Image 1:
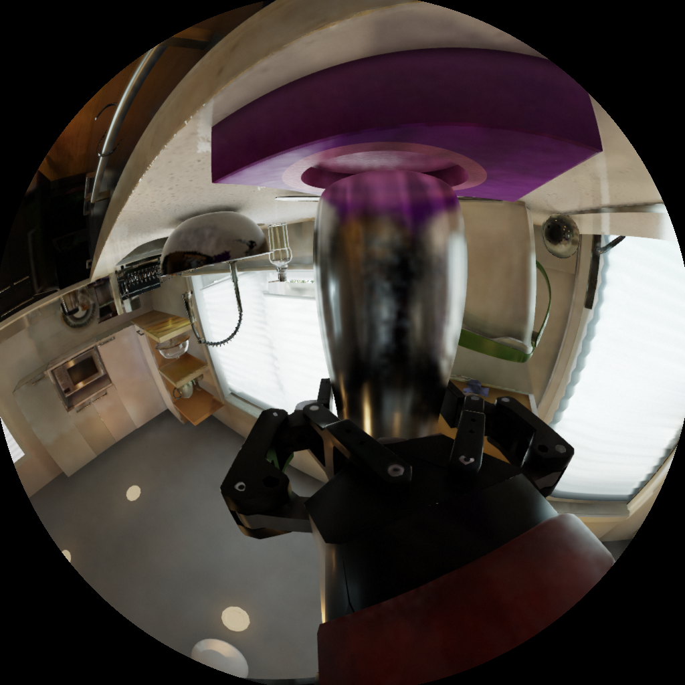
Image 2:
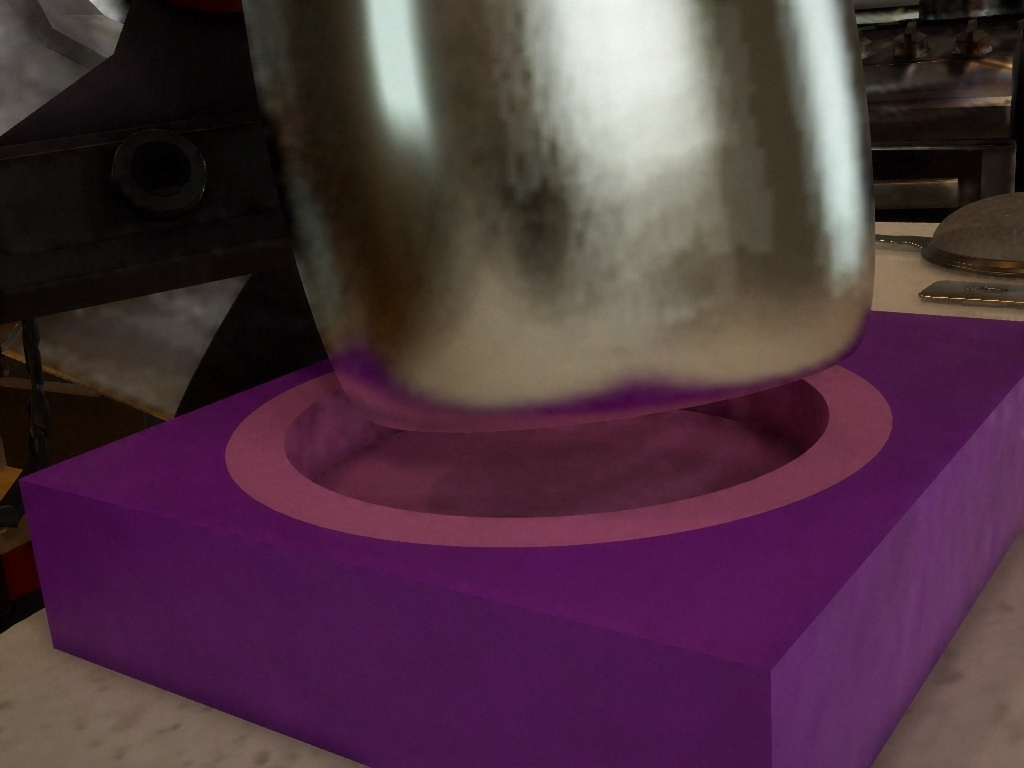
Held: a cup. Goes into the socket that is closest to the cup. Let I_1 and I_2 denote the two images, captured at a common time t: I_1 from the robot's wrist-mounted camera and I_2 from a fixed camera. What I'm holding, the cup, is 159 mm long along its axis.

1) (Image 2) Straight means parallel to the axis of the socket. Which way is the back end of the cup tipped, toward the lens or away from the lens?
Away from the lens
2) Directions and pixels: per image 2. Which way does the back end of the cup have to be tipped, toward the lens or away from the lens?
Toward the lens
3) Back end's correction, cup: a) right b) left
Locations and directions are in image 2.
a
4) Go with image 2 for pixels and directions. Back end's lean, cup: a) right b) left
b
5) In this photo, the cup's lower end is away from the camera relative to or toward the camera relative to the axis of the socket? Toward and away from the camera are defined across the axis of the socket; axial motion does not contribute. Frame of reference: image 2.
toward
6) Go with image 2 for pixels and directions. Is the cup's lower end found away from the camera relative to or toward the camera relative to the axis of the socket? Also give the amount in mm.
toward, 9 mm
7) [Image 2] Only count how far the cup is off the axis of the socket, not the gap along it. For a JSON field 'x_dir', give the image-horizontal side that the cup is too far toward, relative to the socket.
right
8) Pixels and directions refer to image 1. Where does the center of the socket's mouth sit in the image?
x=385, y=177
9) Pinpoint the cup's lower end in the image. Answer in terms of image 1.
x=388, y=195
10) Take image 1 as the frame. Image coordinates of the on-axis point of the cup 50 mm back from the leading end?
x=393, y=279
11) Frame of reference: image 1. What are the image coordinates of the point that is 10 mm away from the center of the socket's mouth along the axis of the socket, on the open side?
x=386, y=195
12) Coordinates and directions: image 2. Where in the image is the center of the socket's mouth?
x=552, y=411
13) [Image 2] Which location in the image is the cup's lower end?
x=605, y=376
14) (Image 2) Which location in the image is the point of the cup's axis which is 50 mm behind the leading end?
x=557, y=47
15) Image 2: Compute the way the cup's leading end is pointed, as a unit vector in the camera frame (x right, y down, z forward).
[0.15, 0.98, 0.15]
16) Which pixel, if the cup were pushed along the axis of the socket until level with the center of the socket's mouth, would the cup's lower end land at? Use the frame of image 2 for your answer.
x=608, y=425
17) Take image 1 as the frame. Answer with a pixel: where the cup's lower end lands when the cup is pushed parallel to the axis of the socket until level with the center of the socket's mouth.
x=387, y=182
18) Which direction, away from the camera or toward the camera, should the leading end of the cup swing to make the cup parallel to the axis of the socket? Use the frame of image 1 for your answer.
toward
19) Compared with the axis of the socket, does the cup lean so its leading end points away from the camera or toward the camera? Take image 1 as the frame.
away
